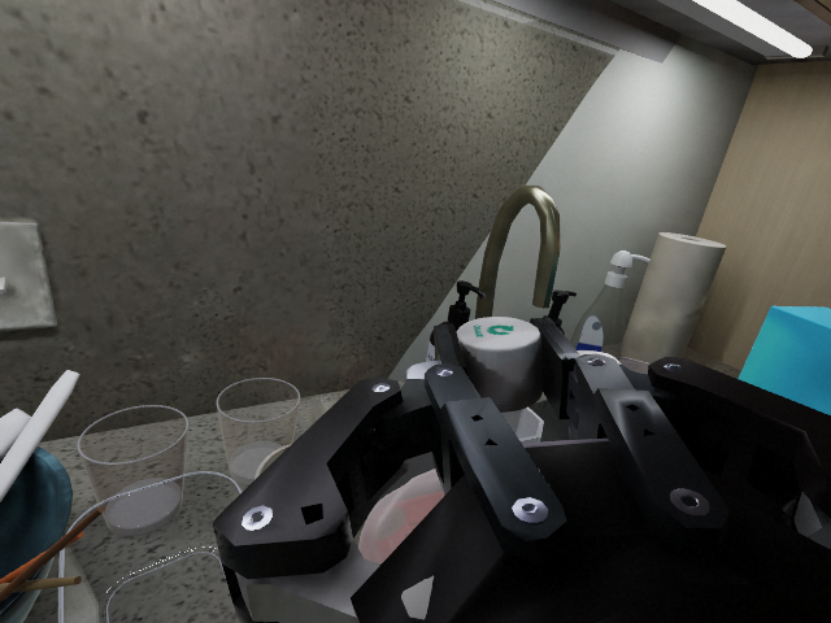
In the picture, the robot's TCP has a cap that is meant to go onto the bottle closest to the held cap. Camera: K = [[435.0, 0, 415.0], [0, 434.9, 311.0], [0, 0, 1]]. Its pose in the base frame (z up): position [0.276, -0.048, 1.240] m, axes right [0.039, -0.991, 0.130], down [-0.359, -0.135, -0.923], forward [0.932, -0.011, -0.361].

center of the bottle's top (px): [507, 417]
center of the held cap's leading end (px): [497, 388]
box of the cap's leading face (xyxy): [453, 367, 542, 413]
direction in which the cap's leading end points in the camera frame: [0.06, 0.93, 0.36]
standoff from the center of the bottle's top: 6.7 mm
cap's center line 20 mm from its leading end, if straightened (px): [508, 340]
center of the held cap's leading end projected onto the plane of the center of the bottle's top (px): [494, 403]

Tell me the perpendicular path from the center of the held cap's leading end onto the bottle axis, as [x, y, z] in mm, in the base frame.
[-8.7, -3.8, 0.0]

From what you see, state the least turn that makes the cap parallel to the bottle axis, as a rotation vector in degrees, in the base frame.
[11, 0, 0]

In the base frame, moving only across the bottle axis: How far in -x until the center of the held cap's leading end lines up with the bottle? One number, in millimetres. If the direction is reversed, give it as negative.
8.7

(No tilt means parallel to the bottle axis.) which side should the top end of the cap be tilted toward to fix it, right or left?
right

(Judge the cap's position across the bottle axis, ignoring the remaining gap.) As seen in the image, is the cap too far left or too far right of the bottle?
Too far left

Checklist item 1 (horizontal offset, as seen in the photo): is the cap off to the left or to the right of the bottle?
Left

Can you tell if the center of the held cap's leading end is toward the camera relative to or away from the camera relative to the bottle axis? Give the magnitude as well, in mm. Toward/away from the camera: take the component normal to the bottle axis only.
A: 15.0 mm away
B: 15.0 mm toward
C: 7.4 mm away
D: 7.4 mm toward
C

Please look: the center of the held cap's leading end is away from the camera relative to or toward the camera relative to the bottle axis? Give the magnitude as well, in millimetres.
away, 7.4 mm

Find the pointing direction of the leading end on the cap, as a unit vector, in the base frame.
[0.00, -0.19, -0.98]
